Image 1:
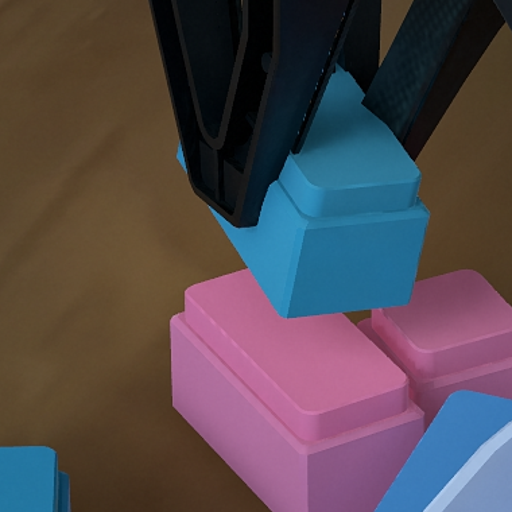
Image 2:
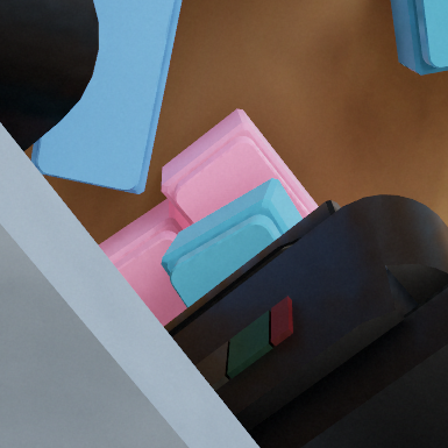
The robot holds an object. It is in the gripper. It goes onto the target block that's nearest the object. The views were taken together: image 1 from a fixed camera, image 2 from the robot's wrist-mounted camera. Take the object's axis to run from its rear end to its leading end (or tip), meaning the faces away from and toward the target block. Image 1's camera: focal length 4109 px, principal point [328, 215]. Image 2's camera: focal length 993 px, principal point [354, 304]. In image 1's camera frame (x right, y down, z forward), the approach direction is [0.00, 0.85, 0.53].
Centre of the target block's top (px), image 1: [295, 333]
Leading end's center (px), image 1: [291, 229]
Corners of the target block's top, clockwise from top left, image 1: [177, 287], [285, 254], [416, 381], [305, 417]
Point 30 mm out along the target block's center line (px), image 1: [293, 151]
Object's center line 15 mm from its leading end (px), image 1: [309, 141]
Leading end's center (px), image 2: [288, 302]
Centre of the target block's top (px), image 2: [272, 245]
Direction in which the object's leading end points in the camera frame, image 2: [0.01, -0.33, 0.94]
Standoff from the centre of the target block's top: 13.3 mm
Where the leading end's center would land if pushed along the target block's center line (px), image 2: [280, 278]
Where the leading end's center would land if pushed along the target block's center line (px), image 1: [292, 308]

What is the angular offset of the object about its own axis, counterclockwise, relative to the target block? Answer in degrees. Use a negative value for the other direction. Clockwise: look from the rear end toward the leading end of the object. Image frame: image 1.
-6

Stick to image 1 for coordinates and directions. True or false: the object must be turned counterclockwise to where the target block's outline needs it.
True

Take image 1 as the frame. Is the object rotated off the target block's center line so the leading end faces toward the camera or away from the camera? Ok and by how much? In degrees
Away, 2°

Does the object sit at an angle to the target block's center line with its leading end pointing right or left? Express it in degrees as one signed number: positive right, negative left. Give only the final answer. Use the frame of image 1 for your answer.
-10

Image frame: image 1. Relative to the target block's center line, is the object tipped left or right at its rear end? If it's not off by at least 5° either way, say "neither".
Right

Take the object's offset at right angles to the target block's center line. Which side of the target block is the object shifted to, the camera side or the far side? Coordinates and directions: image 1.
The far side, 6.6 mm.

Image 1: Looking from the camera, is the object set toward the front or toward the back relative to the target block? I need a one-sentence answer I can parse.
It is set toward the back.
